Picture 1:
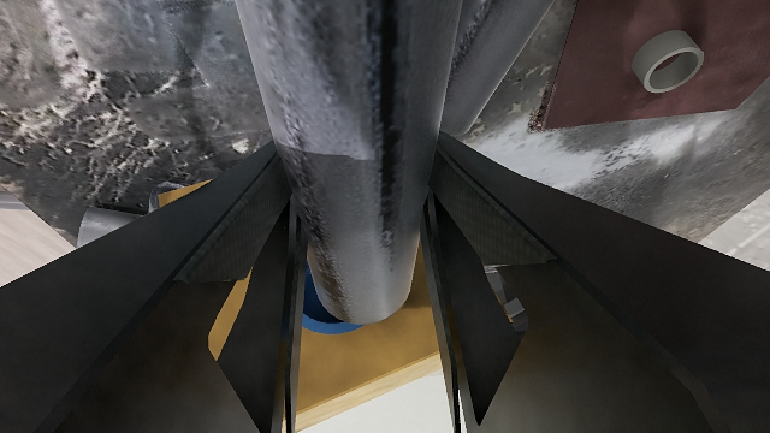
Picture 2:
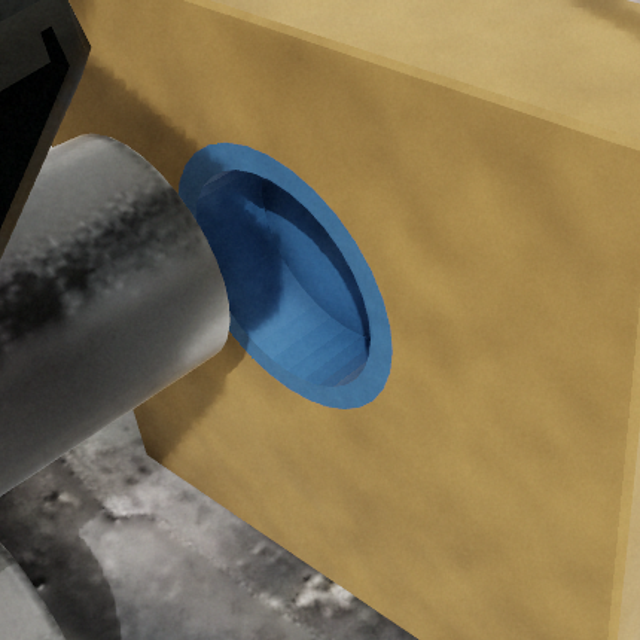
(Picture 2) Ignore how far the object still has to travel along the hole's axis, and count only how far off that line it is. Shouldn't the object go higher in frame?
No
